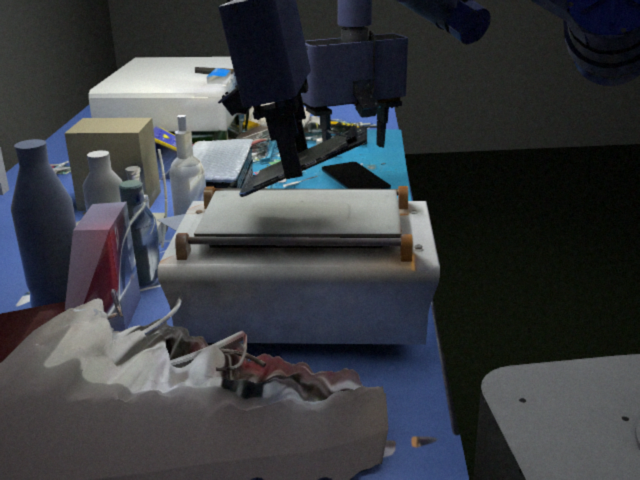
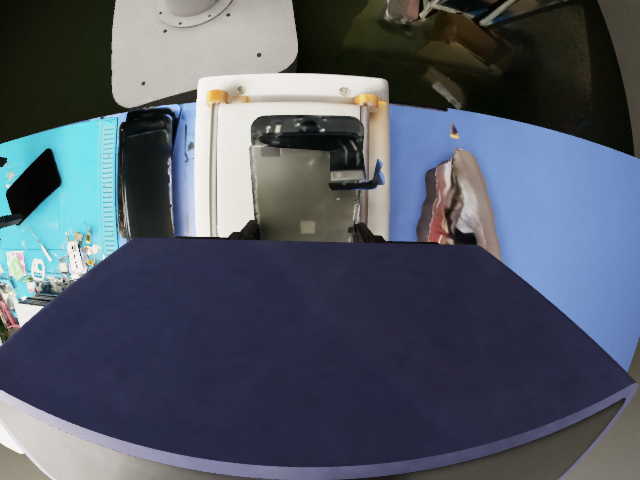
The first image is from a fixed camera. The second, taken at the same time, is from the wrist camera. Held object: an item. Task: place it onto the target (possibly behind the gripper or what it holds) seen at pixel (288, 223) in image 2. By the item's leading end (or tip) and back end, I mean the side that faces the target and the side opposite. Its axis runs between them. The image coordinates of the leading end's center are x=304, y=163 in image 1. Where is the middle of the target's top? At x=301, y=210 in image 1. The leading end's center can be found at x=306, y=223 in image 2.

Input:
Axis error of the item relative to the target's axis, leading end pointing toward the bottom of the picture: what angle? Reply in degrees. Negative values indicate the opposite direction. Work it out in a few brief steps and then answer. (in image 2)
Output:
Leading end at x=306, y=223
10 mm back along its center line: x=306, y=232
If it were straight, that would be at x=307, y=225
The difference has a component of 7.1 px toward the bottom of the picture
At about 1.73 px/mm, that's 7.1 / 1.73 = 4.1 mm
Its back end leans asin(4.1 / 10) = 24° that way, so its leading end points toward the top of the picture
So: -24

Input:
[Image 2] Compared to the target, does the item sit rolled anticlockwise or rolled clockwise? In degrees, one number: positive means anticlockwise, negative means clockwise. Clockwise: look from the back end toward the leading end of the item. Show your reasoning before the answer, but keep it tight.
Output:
Across its leading end, its midline runs from x=258, y=223 to x=355, y=224
Matched to the target, that would run from x=258, y=223 to x=355, y=224
So it's rolled about 0°
So: 0

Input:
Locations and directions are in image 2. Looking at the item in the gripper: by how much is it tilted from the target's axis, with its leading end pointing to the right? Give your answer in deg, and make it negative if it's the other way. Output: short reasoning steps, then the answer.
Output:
Leading end at x=306, y=223
10 mm back along its center line: x=306, y=232
If it were straight, that would be at x=307, y=225
The difference has a component of 1.1 px to the left
At about 1.74 px/mm, that's 1.1 / 1.74 = 0.6 mm
Its back end leans asin(0.6 / 10) = 3° that way, so its leading end points to the right
So: 3

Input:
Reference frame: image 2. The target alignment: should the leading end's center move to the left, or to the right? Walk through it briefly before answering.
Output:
Leading end at x=306, y=223, target at x=288, y=223
Gap along the axis ≈ 52.8 mm
Pushed straight on, it lands at x=302, y=216
Its miss has a component of 13.8 px to the right
Scale that way ≈ 1.29 px/mm
Offset = 13.8 / 1.29 = 10.7 mm
So: left

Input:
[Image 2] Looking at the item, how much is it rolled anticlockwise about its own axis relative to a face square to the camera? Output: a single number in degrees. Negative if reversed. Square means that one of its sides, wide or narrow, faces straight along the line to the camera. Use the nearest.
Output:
1

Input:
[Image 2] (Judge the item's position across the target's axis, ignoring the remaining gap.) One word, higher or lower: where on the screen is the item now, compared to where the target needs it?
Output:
higher

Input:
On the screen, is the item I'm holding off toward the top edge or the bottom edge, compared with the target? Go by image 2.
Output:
top
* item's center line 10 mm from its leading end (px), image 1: x=300, y=153
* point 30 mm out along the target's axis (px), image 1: x=300, y=181
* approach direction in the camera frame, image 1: [0.02, 0.91, 0.42]
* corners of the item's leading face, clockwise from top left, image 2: x=250, y=115, x=364, y=116, x=346, y=301, x=265, y=300
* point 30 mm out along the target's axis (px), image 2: x=289, y=228
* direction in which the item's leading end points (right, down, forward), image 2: [-0.03, -0.55, 0.83]
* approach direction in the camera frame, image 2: [-0.10, -0.16, 0.98]
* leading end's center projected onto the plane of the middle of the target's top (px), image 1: x=306, y=214

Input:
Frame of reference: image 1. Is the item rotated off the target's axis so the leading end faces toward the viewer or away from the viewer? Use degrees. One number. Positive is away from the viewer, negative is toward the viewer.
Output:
-6
